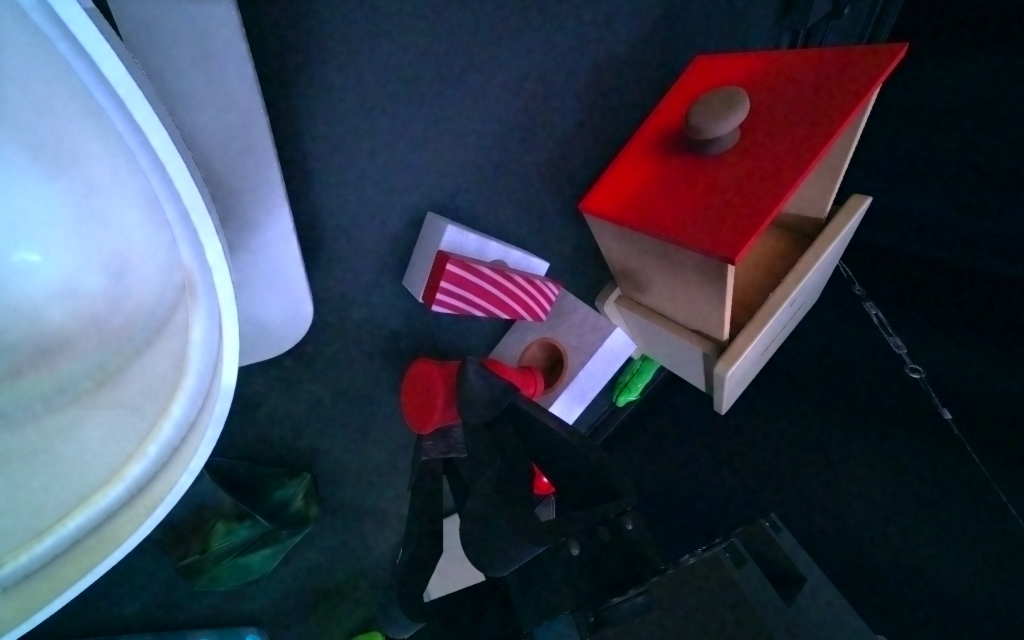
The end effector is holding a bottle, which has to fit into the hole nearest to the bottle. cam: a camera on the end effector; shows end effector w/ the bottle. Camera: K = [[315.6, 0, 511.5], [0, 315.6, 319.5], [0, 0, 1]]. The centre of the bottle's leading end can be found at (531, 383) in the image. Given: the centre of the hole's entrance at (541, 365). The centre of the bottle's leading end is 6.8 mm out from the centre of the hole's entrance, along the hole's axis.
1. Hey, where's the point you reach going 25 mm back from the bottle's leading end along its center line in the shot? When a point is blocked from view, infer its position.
(500, 386)
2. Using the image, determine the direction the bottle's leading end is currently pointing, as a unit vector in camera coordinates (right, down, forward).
[0.69, 0.08, 0.72]
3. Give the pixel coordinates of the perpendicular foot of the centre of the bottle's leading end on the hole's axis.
(535, 363)
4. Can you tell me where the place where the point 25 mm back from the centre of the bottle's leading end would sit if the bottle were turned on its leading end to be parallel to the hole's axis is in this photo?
(506, 375)
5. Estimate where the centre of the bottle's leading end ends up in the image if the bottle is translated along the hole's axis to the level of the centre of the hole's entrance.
(537, 385)
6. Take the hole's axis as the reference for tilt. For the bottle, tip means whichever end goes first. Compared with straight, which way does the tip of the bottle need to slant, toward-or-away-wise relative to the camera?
Away from the camera
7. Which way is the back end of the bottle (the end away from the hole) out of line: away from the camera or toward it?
Away from the camera
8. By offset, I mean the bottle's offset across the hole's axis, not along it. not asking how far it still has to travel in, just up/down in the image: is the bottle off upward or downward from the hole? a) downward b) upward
a
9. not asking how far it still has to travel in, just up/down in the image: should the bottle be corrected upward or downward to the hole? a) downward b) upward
b
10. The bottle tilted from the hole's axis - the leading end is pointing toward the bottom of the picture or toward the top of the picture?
up
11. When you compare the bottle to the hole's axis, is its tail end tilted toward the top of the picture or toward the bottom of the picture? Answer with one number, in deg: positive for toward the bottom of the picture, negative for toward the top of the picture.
15
